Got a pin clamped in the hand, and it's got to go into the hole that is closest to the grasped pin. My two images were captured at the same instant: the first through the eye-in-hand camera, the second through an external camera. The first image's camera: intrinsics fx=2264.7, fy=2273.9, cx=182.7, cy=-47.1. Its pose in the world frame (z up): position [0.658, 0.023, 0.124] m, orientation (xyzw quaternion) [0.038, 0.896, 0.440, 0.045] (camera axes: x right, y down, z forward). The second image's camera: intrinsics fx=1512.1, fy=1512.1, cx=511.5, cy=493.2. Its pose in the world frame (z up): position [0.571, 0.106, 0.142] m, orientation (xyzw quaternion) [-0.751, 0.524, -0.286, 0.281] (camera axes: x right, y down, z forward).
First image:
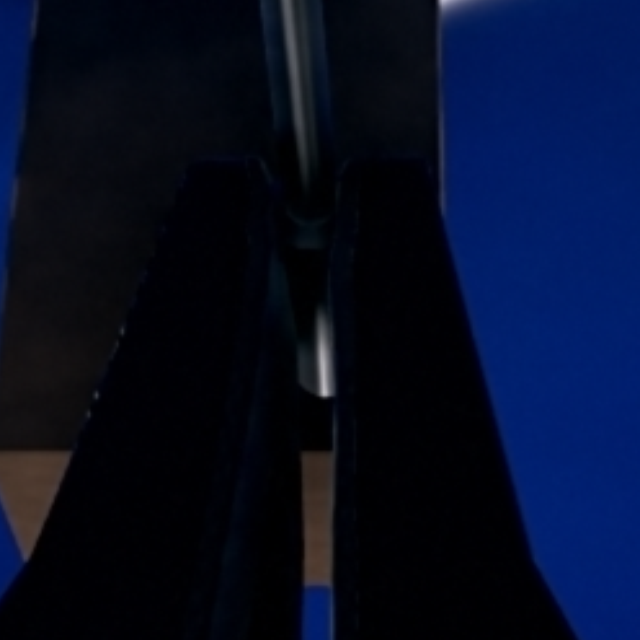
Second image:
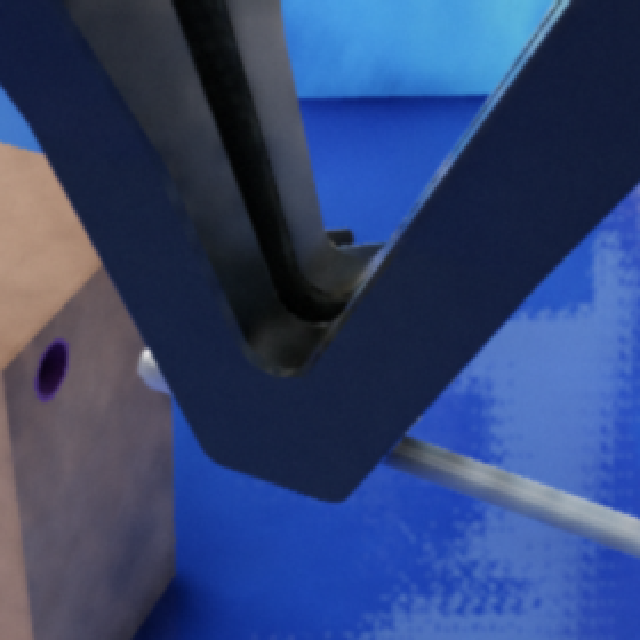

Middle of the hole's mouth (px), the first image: [331, 378]
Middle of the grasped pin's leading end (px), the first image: [328, 379]
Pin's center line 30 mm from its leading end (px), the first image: [300, 96]
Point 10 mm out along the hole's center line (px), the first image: [322, 307]
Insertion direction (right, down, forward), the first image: [0.11, 0.61, 0.78]
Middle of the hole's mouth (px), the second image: [52, 369]
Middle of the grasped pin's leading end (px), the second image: [143, 359]
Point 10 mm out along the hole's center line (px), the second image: [152, 400]
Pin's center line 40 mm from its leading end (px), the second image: [566, 512]
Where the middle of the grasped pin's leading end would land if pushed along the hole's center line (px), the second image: [46, 329]
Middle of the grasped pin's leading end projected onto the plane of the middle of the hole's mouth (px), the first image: [336, 443]
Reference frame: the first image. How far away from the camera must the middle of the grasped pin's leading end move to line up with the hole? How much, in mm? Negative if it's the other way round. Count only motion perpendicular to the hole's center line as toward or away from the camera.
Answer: 5.0
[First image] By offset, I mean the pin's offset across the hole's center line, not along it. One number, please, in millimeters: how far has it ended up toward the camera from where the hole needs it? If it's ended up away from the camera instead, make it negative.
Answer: +5.0 mm
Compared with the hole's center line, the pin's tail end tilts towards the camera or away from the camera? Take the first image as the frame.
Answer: Away
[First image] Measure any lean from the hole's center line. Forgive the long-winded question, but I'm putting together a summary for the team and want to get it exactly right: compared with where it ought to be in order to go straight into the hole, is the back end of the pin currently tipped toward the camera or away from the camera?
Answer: Away
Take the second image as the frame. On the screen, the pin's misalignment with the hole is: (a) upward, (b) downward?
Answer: (a) upward
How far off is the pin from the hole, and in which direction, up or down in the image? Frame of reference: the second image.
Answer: 3.3 mm up
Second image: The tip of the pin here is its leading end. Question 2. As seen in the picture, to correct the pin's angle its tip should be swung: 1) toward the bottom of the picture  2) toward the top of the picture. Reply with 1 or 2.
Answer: 1
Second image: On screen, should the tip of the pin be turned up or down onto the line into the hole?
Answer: down
